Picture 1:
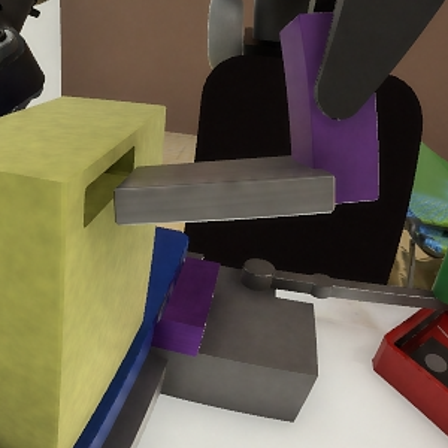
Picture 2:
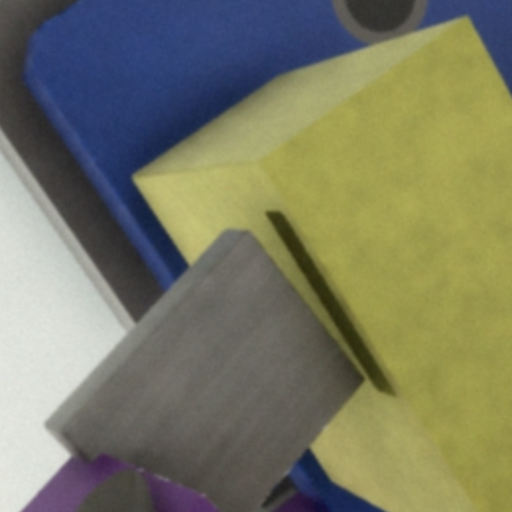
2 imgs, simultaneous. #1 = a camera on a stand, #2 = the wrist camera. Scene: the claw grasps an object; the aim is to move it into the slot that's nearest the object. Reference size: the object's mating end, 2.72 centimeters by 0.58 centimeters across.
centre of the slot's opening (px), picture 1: [113, 181]
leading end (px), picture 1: [126, 191]
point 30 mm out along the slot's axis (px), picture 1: [273, 208]
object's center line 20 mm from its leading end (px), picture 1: [237, 184]
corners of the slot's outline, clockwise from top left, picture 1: [84, 188], [135, 144], [133, 176], [83, 230]
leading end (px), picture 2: [299, 304]
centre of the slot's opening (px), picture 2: [331, 305]
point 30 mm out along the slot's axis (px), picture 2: [142, 443]
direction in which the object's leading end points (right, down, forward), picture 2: [0.63, -0.72, 0.29]
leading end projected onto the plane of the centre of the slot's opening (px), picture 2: [320, 289]
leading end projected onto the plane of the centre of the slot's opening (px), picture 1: [108, 188]
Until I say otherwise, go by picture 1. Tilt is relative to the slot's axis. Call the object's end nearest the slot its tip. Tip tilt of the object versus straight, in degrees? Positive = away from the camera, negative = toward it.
-5.4°
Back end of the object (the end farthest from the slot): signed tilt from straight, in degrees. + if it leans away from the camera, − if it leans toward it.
5.4°
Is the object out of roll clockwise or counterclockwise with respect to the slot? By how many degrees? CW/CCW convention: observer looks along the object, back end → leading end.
clockwise, 9.7°
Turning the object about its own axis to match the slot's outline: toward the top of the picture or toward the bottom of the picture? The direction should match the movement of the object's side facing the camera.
down
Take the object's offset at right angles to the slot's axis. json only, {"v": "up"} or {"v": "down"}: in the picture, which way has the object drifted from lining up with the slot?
{"v": "down"}
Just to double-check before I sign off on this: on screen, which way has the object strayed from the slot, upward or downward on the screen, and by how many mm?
Downward, 1.4 mm
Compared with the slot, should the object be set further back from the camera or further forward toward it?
Further back
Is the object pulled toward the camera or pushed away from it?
pulled
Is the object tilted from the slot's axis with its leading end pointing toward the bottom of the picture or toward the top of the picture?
down
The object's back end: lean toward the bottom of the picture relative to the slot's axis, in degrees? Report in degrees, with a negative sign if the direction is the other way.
-12.6
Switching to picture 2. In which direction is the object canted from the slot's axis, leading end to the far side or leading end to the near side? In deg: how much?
far side, 7.1°
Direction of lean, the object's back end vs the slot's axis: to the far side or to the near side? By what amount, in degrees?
near side, 7.1°
